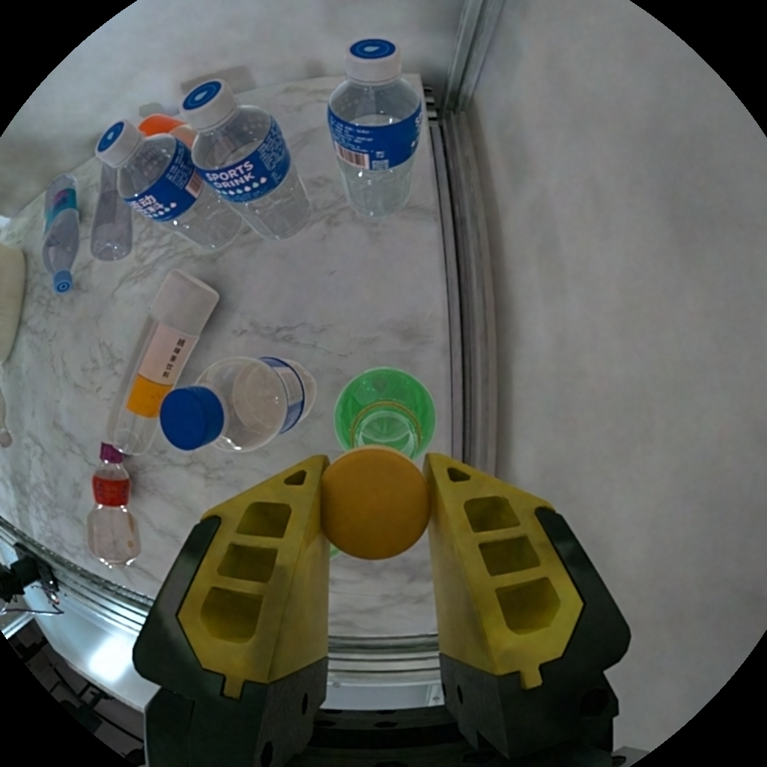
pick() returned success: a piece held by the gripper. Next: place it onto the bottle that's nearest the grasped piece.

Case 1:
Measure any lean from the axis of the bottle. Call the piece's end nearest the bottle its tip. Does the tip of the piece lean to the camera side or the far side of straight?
It leans to the far side, by 11°.
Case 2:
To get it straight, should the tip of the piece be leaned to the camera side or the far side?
Lean it 11° to the camera side.
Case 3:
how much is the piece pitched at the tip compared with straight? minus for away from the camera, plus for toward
-11°
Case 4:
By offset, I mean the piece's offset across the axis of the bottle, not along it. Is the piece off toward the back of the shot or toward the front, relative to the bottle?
Toward the back
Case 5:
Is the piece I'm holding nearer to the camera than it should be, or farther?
It's farther than it should be.
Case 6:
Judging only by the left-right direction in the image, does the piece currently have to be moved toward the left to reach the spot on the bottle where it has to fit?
No
